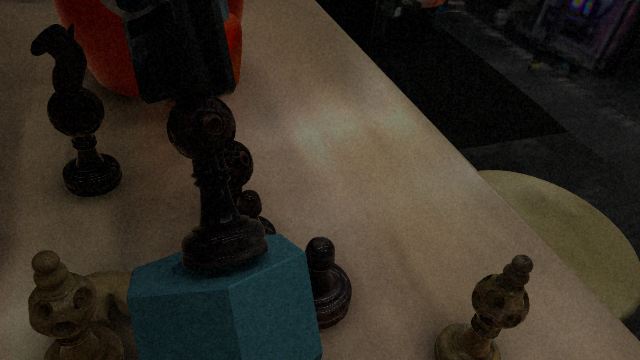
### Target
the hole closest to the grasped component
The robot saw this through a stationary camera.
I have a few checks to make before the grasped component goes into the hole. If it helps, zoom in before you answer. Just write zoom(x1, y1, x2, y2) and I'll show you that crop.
zoom(150, 20, 440, 310)
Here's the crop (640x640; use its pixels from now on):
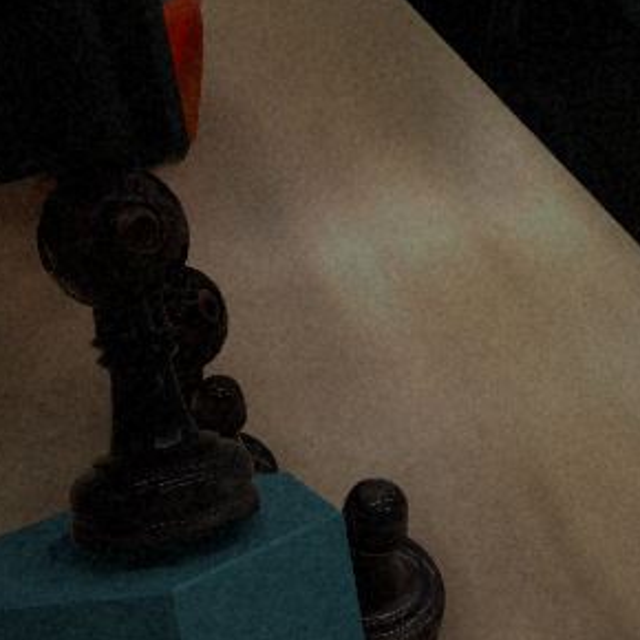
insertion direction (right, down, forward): [0.16, 0.98, 0.13]
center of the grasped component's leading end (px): (169,523)
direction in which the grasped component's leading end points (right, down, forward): [0.17, 0.98, 0.10]
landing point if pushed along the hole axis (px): (173,541)
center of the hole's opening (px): (143,530)
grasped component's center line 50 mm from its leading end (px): (104,191)
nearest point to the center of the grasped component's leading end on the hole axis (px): (140,513)
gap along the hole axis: 2.7 mm
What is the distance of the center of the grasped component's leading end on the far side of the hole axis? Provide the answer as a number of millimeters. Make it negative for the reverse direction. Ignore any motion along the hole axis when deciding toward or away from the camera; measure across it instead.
-10.3
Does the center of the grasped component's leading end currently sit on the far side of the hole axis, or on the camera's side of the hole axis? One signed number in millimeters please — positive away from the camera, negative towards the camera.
-10.3
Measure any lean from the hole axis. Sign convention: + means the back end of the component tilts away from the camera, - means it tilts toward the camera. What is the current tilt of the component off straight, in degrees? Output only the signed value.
+1.7
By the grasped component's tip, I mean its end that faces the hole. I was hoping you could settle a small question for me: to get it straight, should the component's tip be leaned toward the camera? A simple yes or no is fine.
No
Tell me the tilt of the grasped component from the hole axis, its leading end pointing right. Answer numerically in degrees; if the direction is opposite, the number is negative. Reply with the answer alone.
0.2
